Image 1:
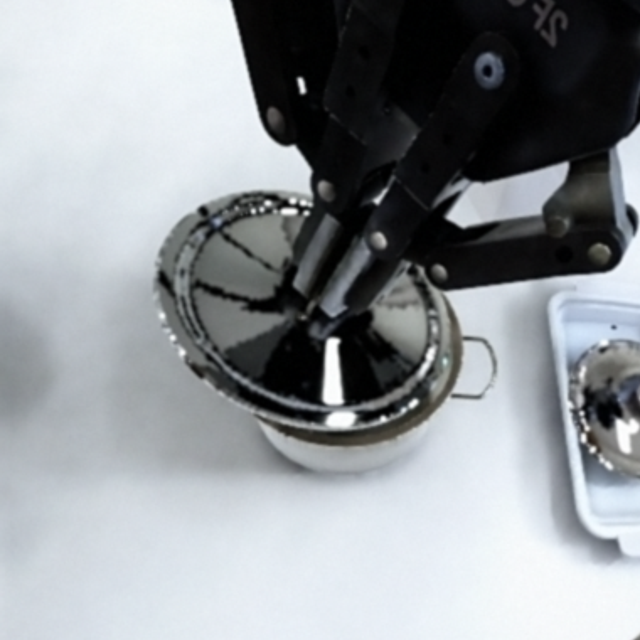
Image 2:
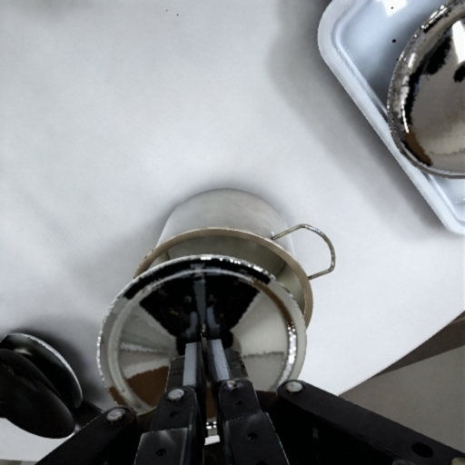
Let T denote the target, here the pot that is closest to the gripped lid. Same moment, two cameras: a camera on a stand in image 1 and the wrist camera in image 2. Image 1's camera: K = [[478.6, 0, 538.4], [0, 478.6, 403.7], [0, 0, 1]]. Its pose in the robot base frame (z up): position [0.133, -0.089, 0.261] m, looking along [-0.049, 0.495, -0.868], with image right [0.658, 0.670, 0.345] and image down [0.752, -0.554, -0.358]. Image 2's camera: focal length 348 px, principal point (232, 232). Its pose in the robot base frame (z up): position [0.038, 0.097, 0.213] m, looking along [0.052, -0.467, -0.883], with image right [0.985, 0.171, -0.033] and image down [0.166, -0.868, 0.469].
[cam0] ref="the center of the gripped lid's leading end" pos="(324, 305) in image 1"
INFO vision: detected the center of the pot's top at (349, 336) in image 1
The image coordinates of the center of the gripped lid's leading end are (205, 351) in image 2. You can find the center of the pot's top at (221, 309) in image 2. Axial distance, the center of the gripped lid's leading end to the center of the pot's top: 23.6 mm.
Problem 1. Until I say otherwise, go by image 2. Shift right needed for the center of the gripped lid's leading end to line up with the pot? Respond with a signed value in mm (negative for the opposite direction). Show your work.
Leading end at (205, 351), pot at (221, 309)
Gap along the axis ≈ 23.6 mm
Pushed straight on, it lands at (209, 317)
Its miss has a component of 10.4 px left
Scale that way ≈ 1.85 px/mm
Offset = 10.4 / 1.85 = 5.6 mm
Answer: 5.6
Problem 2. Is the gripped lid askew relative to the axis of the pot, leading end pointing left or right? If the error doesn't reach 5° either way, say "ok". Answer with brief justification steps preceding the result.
Leading end at (205, 351)
10 mm back along its center line: (206, 364)
If it were straight, that would be at (203, 367)
The difference has a component of 2.8 px right
At about 2.18 px/mm, that's 2.8 / 2.18 = 1.3 mm
Its back end leans asin(1.3 / 10) = 7° that way, so its leading end points left
Answer: left
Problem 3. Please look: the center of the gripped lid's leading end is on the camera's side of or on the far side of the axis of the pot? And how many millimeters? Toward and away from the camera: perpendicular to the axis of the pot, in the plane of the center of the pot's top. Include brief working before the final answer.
Image 2: leading end at (205, 351), pot at (221, 309)
Image 1: leading end at (324, 305), pot at (349, 336)
Let g be the gap along the axis, d the offset away from image 2's camera, and s the offset to the right in image 2
s ≈ -5.6 mm
In image 2 it looks 20.5 mm out along the axis: 0.65 g + 0.76 d + 0.02 s = 20.5
In image 1 it looks 11.1 mm out along the axis: 0.48 g - 0.57 d - 0.67 s = 11.1
Solving: g = 23.6 mm, d = 7.0 mm
Answer: 7.0 mm to the far side
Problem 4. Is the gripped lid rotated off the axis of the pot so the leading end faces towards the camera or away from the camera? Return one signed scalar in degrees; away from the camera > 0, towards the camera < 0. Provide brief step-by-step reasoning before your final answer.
Leading end at (205, 351)
10 mm back along its center line: (206, 364)
If it were straight, that would be at (203, 367)
The difference has a component of 3.3 px towards the camera
At about 1.53 px/mm, that's 3.3 / 1.53 = 2.2 mm
Its back end leans asin(2.2 / 10) = 13° that way, so its leading end points away from the camera
Answer: 13
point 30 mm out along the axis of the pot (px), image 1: (350, 297)
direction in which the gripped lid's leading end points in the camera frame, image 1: [-0.56, 0.38, 0.73]
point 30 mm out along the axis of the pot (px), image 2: (217, 352)
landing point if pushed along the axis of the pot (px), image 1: (326, 335)
